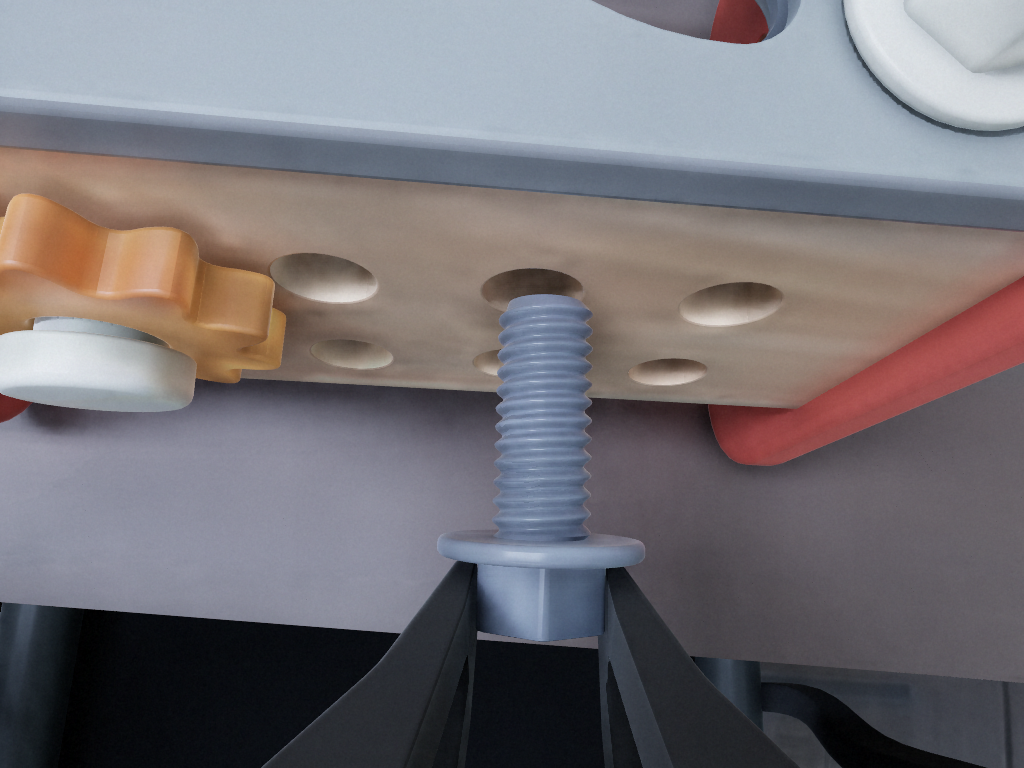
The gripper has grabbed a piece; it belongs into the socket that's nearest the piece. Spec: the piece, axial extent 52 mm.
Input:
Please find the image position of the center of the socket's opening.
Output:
[532, 293]
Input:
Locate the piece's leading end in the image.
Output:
[548, 304]
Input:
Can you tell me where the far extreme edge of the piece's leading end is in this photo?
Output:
[548, 315]
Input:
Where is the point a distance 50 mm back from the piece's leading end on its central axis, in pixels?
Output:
[541, 611]
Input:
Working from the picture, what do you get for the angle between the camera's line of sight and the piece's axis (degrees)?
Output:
74°
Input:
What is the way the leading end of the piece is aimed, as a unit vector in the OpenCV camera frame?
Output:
[0.03, -0.99, 0.15]
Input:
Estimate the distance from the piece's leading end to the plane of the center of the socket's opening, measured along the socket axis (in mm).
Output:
2.2 mm
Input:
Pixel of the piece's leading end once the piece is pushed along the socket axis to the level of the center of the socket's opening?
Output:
[548, 293]
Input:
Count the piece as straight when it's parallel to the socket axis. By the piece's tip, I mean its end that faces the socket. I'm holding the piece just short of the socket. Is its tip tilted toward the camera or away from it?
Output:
Toward the camera.
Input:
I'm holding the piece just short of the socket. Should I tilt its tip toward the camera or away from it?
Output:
Away from the camera.
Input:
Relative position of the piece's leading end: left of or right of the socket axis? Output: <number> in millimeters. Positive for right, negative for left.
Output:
2.8
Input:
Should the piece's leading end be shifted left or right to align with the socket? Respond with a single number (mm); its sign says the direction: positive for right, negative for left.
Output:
-2.8
